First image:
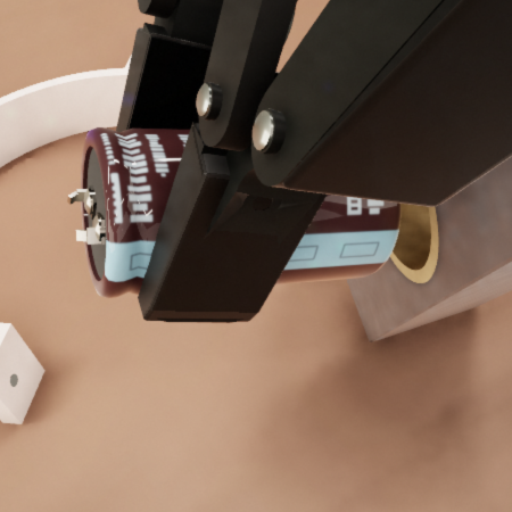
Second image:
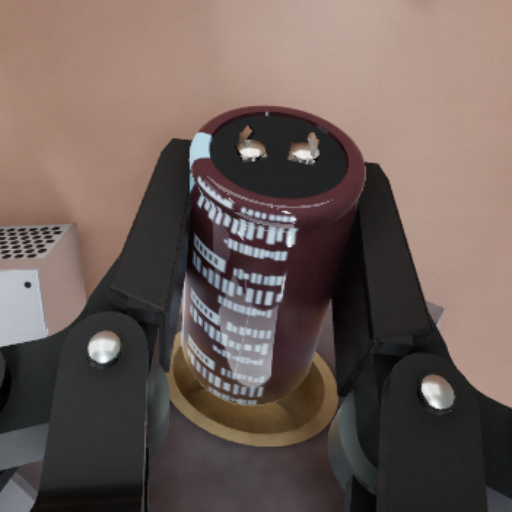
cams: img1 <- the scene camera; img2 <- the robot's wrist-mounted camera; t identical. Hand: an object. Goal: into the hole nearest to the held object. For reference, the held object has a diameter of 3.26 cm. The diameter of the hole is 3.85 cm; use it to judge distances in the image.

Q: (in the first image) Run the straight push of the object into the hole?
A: Not yet. Tilt the object's rear end 14° down in the image and 18° away from the camera, pivoting on its leading end. Then slide it straight in.
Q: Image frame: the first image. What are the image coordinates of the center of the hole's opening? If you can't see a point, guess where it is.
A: (392, 191)
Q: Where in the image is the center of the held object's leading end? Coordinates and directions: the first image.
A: (361, 206)
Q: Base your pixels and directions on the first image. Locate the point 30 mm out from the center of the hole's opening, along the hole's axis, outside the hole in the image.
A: (270, 230)
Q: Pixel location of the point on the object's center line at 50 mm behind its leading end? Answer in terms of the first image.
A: (147, 213)
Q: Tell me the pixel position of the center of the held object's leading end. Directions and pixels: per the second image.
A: (246, 342)
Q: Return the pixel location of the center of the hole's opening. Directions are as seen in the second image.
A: (248, 372)
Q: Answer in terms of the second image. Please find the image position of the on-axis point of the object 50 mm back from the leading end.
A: (271, 192)
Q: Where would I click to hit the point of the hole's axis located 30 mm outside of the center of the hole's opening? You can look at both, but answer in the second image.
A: (268, 264)
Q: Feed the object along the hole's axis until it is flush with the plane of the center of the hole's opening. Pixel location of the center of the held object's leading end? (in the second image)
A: (241, 371)
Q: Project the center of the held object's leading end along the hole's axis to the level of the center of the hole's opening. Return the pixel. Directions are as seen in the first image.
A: (395, 195)
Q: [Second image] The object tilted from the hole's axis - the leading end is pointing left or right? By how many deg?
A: 0°
